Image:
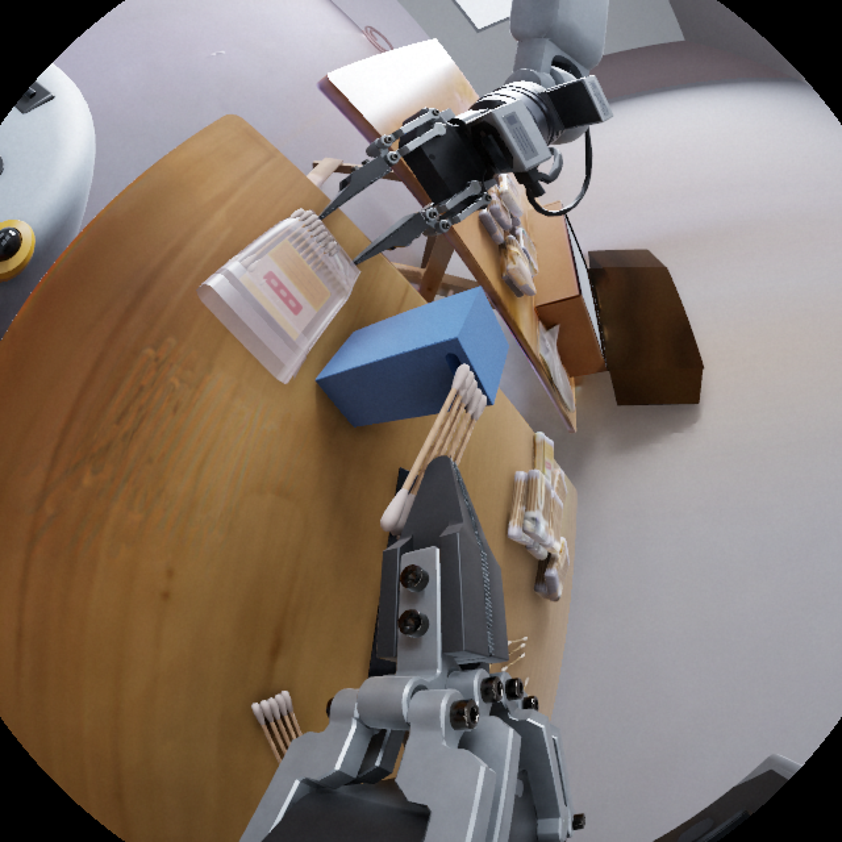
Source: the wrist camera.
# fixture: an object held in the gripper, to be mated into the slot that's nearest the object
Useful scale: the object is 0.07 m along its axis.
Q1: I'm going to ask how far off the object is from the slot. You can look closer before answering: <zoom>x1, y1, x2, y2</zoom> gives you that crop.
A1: <zoom>400, 330, 570, 500</zoom>
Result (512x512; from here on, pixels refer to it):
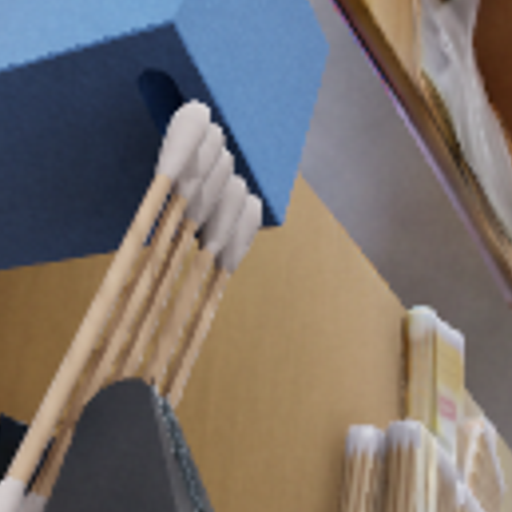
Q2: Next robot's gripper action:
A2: Tilt the object's rear end 3° to the right and 3° toward the viewer, pivoting on its leading end. Shift the object 6 mm to the left and 3 mm away from the viewer. Then push it straight in.
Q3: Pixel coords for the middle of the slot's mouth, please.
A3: (181, 133)
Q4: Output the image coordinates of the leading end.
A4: (225, 154)
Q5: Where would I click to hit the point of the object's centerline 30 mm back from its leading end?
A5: (147, 330)
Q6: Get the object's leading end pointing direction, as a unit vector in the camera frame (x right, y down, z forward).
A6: [0.39, -0.73, 0.57]
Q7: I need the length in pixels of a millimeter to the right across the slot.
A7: 7.4
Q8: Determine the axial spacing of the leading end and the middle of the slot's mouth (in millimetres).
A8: 4 mm
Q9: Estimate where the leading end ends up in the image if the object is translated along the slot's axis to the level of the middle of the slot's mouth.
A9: (232, 134)
